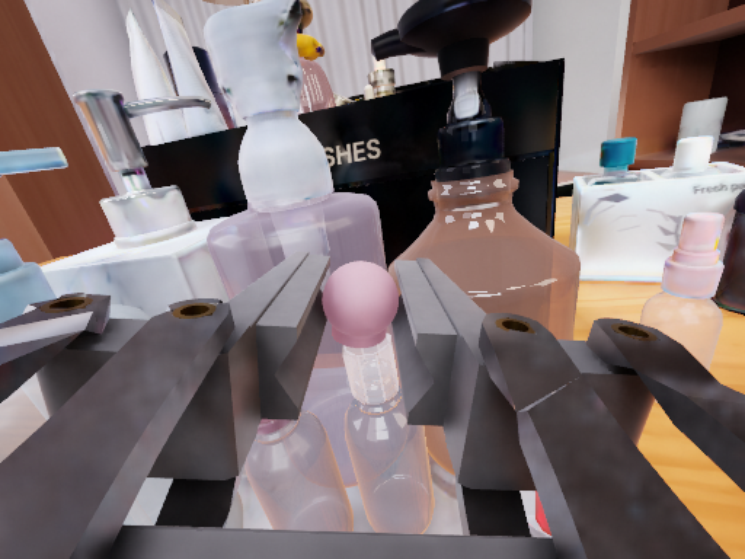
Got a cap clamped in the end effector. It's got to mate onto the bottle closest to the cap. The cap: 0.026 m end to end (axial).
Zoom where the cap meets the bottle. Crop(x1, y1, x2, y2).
crop(290, 230, 460, 400)
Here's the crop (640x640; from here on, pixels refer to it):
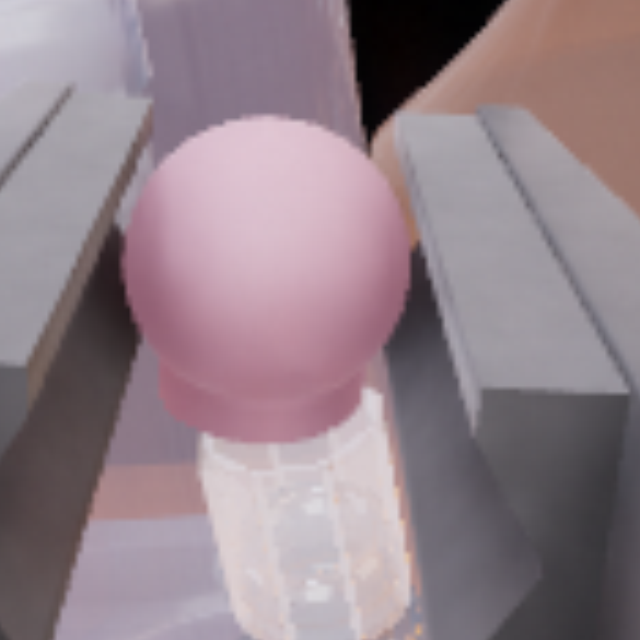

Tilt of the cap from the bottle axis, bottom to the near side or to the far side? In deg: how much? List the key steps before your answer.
If it were straight, the cap would be seen about 59° from end-on
It's seen about 56° from end-on
Its top leans 59 - 56 = 3° to the near side, so its bottom points to the far side
Answer: Far side, 3°

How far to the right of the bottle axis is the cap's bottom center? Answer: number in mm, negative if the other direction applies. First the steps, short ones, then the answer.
Bottom at (260, 383), bottle at (290, 419)
Gap along the axis ≈ 4.3 mm
Pushed straight on, it lands at (268, 422)
Its miss has a component of 22.0 px left
Scale that way ≈ 10.61 px/mm
Offset = 22.0 / 10.61 = 2.1 mm
Answer: -2.1

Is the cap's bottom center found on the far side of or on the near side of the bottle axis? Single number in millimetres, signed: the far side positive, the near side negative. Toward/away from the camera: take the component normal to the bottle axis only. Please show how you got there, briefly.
Bottom at (260, 383), bottle at (290, 419)
Gap along the axis ≈ 4.3 mm
Pushed straight on, it lands at (268, 422)
Its miss has a component of 1.8 px to the far side
Scale that way ≈ 5.87 px/mm
Offset = 1.8 / 5.87 = 0.3 mm
Answer: +0.3

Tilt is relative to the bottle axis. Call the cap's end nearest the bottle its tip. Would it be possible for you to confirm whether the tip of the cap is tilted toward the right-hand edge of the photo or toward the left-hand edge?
It is tilted toward the left-hand edge.

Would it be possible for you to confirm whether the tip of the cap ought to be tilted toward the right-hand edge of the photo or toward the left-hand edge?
It ought to be tilted toward the right-hand edge.

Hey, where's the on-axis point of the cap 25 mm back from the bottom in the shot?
(274, 135)

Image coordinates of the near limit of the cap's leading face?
(271, 446)

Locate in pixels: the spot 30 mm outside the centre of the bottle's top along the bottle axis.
(230, 124)

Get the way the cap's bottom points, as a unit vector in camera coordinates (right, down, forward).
[-0.06, 0.91, 0.41]

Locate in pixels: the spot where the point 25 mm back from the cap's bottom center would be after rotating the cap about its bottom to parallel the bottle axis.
(207, 135)

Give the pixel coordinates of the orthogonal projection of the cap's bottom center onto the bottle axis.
(282, 380)
